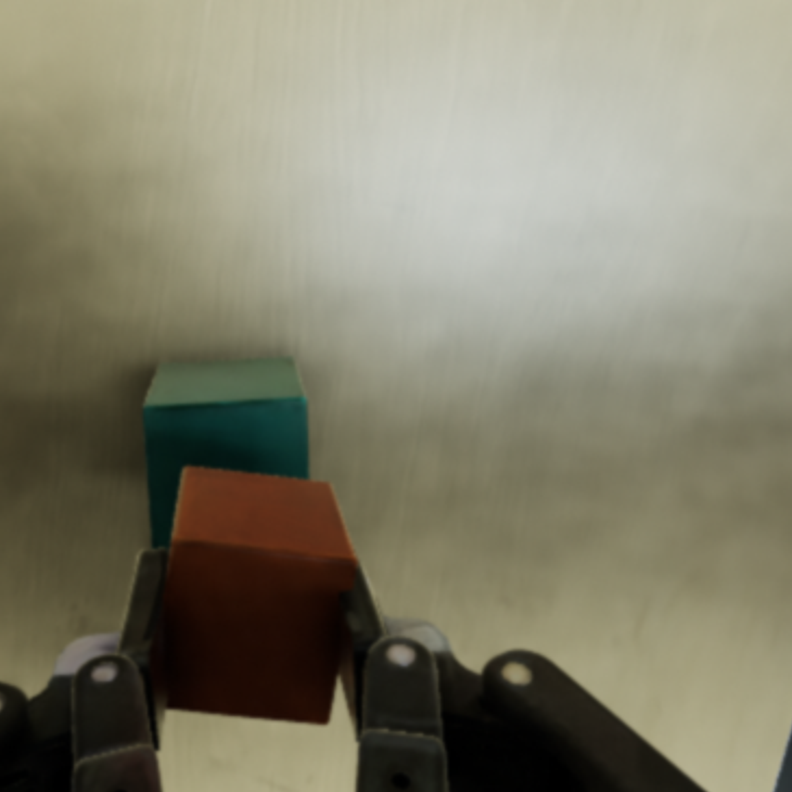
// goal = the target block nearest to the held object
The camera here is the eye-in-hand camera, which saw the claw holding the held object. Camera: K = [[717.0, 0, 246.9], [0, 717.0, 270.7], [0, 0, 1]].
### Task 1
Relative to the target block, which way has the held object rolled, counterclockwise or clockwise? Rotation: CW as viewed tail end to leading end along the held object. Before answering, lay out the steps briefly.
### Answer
Across its leading end, its midline runs from (173,533) to (321,550)
Matched to the target block, that would run from (173,546) to (322,537)
So it's rolled about 11° clockwise
So: Clockwise
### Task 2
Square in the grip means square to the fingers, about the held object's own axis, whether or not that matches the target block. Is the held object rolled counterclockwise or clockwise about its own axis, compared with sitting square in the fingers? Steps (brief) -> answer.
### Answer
Across its leading end, its midline runs from (173,533) to (321,550)
Square in the fingers, that would run from (172,546) to (322,538)
So it's rolled about 10° clockwise
So: Clockwise
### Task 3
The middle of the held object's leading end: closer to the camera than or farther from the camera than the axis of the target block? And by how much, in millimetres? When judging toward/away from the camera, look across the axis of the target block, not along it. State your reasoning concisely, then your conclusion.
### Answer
Leading end at (247,542), target block at (228,479)
Gap along the axis ≈ 32.9 mm
Pushed straight on, it lands at (245,487)
Its miss has a component of 9.1 px farther from the camera
Scale that way ≈ 3.08 px/mm
Offset = 9.1 / 3.08 = 3.0 mm
So: Farther, 3.0 mm
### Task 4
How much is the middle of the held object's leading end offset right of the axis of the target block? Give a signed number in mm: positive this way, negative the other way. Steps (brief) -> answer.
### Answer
Leading end at (247,542), target block at (228,479)
Gap along the axis ≈ 32.9 mm
Pushed straight on, it lands at (245,487)
Its miss has a component of 16.4 px right
Scale that way ≈ 3.24 px/mm
Offset = 16.4 / 3.24 = 5.1 mm
So: 5.1
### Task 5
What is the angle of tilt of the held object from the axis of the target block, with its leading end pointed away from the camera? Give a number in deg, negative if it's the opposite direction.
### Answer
1
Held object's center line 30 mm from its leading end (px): (251,609)
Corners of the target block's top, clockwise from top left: (140,406), (307,397), (313,549), (151,558)
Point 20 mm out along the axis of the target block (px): (228,509)
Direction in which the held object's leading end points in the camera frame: [-0.03, -0.12, 0.99]
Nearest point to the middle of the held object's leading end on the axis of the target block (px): (228,532)
